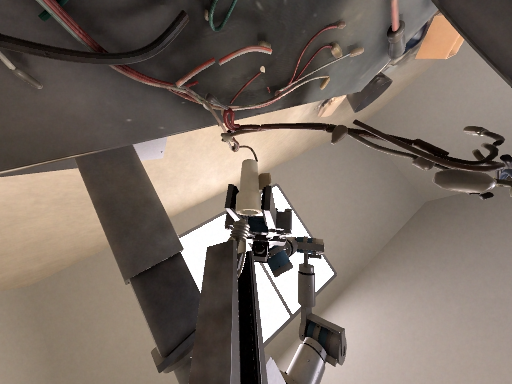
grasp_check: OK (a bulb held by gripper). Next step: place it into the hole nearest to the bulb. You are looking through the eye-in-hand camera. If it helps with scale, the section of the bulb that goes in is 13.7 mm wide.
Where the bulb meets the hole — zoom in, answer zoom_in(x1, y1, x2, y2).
zoom_in(180, 180, 280, 280)
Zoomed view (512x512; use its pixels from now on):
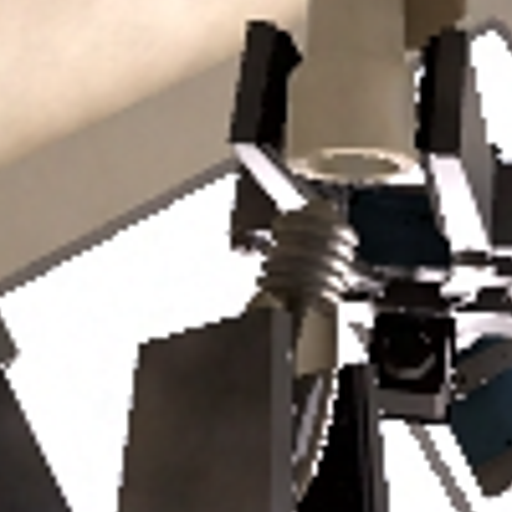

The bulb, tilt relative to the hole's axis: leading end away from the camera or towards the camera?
away

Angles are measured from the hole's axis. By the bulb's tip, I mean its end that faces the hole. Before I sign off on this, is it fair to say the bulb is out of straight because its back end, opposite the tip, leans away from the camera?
No

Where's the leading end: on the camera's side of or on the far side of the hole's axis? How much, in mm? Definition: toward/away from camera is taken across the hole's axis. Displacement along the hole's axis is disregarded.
Unclear from this view: probably between 3.0 mm to the camera's side and 12.0 mm to the far side. I'd look again from closer, or from another side.

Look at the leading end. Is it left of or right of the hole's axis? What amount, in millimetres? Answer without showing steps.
left, 4.2 mm

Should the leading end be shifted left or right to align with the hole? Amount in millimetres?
right, 4.2 mm

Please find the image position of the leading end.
(323, 200)

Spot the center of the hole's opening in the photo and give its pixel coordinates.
(351, 167)

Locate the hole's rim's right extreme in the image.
(398, 168)

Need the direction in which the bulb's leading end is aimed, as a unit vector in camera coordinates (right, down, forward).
[0.21, -0.85, 0.49]

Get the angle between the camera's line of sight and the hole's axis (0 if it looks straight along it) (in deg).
76°

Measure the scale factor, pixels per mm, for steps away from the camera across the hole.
1.6

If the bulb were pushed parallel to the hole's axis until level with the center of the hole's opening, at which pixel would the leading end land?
(325, 169)

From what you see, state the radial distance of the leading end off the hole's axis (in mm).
4.5 mm
